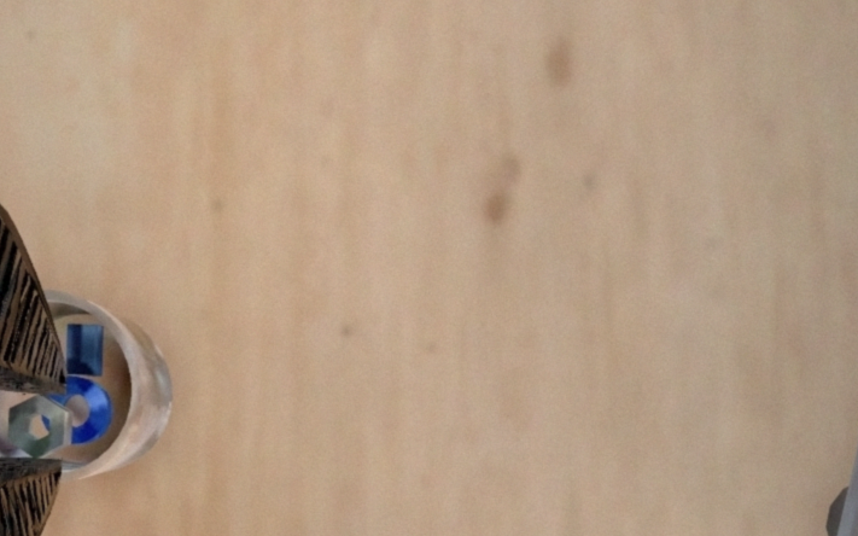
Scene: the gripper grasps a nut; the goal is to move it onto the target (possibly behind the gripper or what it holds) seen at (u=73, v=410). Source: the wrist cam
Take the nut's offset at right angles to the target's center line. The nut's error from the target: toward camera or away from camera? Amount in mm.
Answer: Toward camera, 5.6 mm.

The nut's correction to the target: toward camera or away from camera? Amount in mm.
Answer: Away from camera, 5.6 mm.

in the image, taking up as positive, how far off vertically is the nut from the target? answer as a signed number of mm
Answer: -4.3 mm

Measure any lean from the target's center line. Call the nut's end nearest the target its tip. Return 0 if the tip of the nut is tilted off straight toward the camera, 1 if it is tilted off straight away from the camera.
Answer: 1

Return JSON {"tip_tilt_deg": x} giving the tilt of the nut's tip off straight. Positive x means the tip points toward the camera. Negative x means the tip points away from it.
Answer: {"tip_tilt_deg": -5.0}

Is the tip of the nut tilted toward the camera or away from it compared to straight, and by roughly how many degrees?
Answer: Away from the camera, 5.0°
